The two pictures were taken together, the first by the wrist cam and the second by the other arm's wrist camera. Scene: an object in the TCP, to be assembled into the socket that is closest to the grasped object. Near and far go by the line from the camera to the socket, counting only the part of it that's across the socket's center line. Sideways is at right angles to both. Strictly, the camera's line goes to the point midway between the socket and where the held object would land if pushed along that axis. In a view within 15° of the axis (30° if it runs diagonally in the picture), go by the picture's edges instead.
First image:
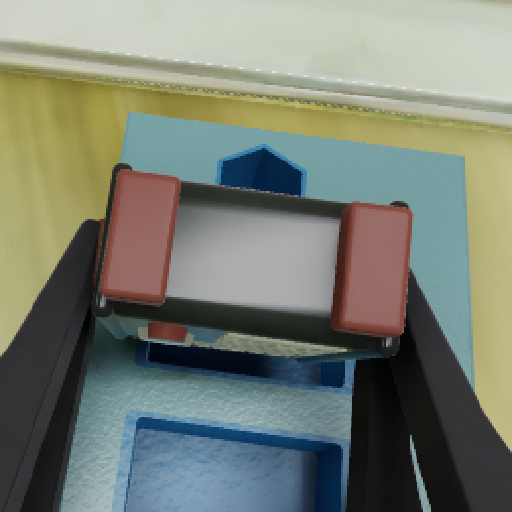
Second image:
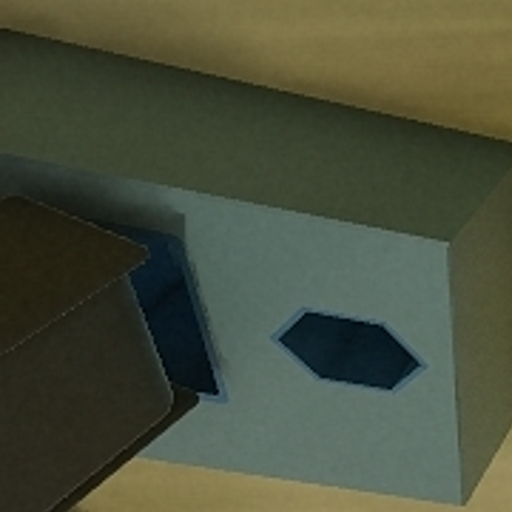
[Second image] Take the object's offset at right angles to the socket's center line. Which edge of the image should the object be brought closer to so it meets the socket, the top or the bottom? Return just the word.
bottom

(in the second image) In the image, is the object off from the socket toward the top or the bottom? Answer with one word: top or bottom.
top

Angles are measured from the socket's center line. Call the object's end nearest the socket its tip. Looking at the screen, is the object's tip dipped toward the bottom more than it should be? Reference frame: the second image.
Yes

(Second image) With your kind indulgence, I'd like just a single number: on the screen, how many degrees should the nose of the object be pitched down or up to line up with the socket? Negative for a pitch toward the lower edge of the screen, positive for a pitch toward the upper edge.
+9.6°

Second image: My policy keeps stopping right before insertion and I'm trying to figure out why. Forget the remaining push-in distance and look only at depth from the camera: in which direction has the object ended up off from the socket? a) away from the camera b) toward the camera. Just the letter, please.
b

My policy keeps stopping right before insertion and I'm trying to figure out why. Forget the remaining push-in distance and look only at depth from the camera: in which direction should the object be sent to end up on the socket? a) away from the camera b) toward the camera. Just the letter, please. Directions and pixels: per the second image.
a

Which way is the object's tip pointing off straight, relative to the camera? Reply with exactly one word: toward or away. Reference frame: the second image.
toward

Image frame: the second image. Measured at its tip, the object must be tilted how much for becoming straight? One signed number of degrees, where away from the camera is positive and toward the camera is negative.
+7.1°

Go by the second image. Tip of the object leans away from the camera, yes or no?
No
